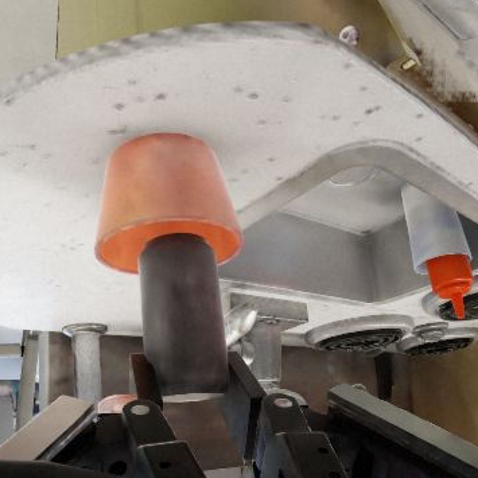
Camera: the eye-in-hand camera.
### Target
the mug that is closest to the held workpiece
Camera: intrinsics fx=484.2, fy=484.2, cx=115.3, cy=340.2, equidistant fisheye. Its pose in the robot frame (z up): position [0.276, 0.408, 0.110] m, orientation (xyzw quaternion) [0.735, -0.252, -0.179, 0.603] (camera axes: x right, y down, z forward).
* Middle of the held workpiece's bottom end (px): (175, 246)
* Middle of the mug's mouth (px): (169, 251)
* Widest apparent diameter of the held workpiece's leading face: 68 px
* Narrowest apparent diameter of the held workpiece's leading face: 28 px
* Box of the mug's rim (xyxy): [100, 221, 238, 275]
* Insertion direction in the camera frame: [-0.04, -0.98, 0.21]
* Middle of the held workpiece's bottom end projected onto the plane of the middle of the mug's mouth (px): (175, 243)

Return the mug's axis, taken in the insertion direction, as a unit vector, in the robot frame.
[0.00, 0.00, -1.00]

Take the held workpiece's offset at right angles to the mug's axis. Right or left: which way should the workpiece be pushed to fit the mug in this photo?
It should be pushed to the left.

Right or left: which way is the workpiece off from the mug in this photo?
It's off to the right.

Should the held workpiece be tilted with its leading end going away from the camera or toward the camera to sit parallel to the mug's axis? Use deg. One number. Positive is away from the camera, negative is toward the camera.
-1.5

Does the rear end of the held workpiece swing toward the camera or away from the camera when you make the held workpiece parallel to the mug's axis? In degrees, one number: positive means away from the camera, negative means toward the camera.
1.5

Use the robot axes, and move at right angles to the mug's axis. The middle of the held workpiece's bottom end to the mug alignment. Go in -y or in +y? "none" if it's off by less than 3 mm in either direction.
-y

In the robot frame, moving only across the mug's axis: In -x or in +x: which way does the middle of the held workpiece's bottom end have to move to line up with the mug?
-x

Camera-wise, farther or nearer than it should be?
Nearer

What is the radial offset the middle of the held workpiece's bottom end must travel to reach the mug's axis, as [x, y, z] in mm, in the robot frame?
[-5.7, -5.7, 0.0]

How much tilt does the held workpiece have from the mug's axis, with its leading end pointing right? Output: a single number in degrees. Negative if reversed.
-0.9
